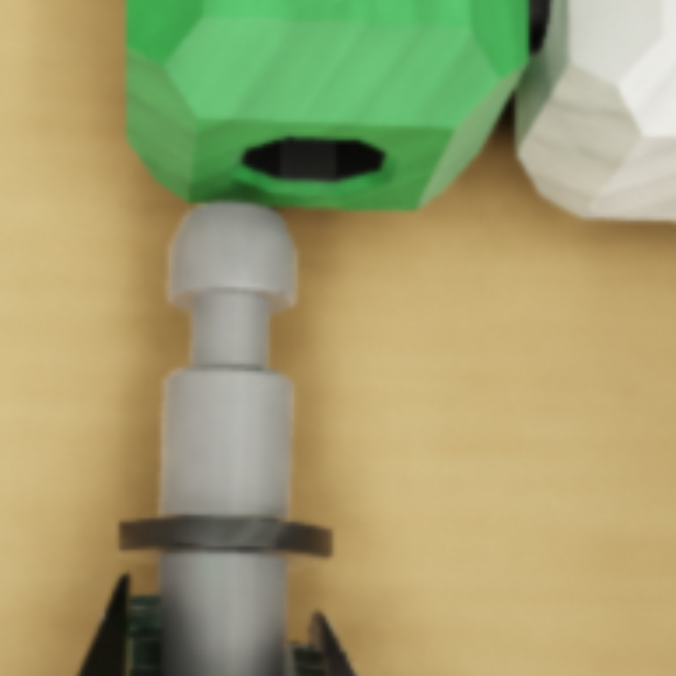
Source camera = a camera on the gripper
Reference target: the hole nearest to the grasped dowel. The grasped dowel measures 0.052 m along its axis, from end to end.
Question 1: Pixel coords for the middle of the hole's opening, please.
(313, 165)
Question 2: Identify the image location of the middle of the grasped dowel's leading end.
(233, 214)
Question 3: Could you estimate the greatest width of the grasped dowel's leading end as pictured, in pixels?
111
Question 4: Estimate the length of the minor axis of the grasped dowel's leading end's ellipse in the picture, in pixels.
33
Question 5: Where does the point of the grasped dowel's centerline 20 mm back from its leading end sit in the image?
(226, 466)
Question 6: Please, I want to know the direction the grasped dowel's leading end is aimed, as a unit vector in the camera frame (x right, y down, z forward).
[0.03, -0.99, 0.15]
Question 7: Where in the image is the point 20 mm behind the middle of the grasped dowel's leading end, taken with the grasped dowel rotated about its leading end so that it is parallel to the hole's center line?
(227, 466)
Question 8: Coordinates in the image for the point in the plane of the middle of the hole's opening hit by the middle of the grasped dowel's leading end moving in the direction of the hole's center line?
(234, 182)
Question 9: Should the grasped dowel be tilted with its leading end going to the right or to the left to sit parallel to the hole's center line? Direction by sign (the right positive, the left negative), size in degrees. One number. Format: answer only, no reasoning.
0
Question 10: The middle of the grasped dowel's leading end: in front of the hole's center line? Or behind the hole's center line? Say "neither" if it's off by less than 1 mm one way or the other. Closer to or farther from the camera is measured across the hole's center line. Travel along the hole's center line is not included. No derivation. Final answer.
behind
